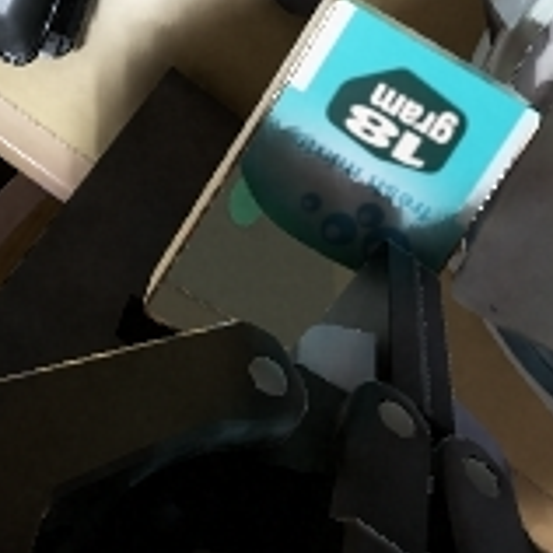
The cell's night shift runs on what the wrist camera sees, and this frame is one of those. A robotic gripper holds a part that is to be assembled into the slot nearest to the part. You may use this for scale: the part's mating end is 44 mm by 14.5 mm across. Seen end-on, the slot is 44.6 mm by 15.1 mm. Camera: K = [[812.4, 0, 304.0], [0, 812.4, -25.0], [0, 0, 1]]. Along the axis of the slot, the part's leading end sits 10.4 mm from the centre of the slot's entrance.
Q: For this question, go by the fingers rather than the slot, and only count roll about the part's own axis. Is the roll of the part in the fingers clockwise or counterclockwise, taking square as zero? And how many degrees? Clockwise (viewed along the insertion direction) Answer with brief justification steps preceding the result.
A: Across its leading end, its midline runs from (144, 292) to (338, 402)
Square in the fingers, that would run from (144, 293) to (338, 401)
So it's rolled about 1° clockwise
=> 1° clockwise
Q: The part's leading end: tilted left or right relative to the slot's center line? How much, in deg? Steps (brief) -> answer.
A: Leading end at (242, 347)
50 mm back along its center line: (377, 129)
If it were straight, that would be at (406, 149)
The difference has a component of 34.7 px left
At about 5.52 px/mm, that's 34.7 / 5.52 = 6.3 mm
Its back end leans asin(6.3 / 50) = 7° that way, so its leading end points right
=> 7° right
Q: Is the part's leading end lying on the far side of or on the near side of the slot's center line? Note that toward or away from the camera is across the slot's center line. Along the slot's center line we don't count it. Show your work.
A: Leading end at (242, 347), slot at (212, 377)
Gap along the axis ≈ 10.4 mm
Pushed straight in, it lands at (209, 387)
Its miss has a component of 8.8 px to the near side
Scale that way ≈ 2.86 px/mm
Offset = 8.8 / 2.86 = 3.1 mm
=> near side
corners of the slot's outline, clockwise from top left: (130, 291), (303, 417), (301, 470), (112, 333)
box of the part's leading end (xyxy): [136, 275, 340, 426]
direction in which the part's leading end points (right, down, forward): [-0.51, 0.85, 0.10]
